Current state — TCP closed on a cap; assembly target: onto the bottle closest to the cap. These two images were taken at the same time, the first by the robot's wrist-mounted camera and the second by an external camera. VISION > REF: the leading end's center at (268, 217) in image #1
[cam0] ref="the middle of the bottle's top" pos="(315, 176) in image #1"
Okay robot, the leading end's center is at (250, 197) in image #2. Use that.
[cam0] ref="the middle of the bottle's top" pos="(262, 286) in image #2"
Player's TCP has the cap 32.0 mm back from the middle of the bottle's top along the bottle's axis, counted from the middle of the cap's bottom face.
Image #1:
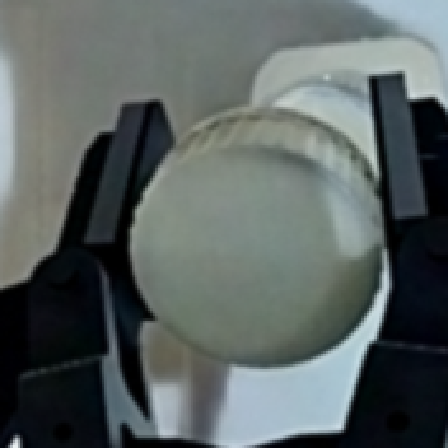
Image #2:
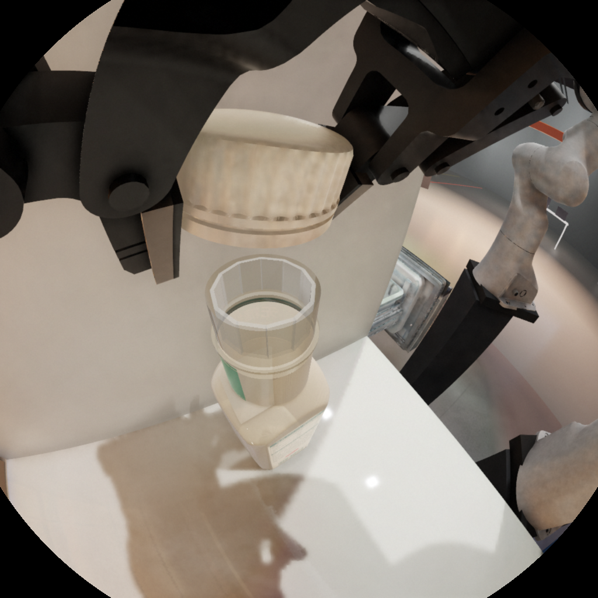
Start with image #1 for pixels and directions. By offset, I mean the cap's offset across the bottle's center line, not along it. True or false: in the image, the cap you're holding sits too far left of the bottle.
True

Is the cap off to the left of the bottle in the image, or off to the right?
It's off to the left.

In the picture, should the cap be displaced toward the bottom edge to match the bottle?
No

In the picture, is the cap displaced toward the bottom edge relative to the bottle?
Yes

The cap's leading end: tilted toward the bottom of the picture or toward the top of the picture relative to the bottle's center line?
Up

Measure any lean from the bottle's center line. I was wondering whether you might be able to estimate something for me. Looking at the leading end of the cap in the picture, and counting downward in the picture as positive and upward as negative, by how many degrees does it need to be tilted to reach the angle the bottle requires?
+10°
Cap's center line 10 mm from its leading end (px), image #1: (261, 241)
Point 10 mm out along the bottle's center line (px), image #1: (307, 184)
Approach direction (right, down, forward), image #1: [0.21, -0.02, 0.98]
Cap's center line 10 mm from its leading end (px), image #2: (256, 159)
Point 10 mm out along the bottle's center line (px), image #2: (261, 261)
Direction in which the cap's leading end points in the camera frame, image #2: [-0.23, 0.63, 0.74]
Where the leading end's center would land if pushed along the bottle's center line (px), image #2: (255, 293)
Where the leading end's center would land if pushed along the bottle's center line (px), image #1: (299, 185)
